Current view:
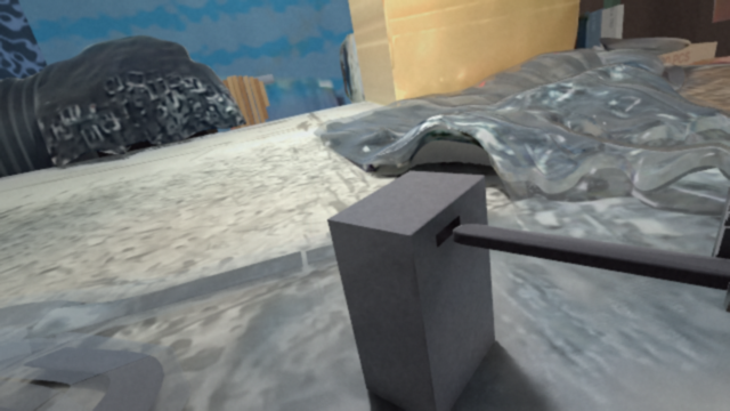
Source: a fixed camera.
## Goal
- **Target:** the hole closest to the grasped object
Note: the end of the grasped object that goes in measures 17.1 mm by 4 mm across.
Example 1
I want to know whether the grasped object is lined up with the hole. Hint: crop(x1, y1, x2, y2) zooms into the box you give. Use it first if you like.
crop(360, 90, 680, 410)
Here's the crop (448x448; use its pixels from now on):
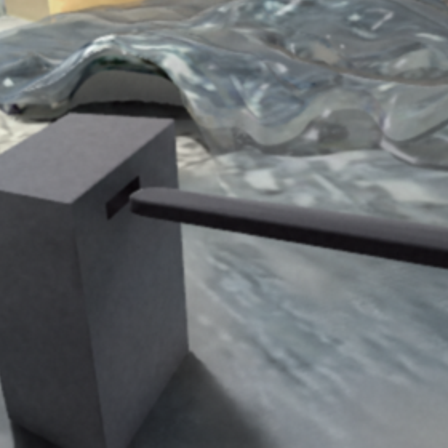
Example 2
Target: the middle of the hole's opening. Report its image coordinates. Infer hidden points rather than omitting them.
[123, 197]
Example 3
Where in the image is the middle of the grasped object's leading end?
[134, 198]
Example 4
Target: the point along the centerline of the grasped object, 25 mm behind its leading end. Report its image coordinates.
[238, 214]
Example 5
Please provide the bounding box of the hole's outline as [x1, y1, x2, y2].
[105, 174, 140, 221]
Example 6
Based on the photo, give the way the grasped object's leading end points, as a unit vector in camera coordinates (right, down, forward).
[-0.81, -0.11, 0.57]
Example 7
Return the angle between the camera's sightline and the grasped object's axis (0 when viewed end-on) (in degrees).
69.3
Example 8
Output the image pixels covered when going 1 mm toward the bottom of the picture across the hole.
3.8
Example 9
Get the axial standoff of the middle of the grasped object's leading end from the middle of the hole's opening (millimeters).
3.3
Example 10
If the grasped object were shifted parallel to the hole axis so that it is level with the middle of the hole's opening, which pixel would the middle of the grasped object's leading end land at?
[123, 196]
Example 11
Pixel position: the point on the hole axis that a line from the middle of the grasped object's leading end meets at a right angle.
[135, 199]
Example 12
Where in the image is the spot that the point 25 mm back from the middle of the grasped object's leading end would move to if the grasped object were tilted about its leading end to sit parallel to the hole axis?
[235, 215]
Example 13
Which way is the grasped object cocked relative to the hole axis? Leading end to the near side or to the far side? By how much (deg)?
5.4 degrees to the near side
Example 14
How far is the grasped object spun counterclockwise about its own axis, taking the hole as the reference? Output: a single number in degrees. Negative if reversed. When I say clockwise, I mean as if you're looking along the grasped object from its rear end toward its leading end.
-14.4
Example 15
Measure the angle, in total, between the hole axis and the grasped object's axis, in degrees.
5.5
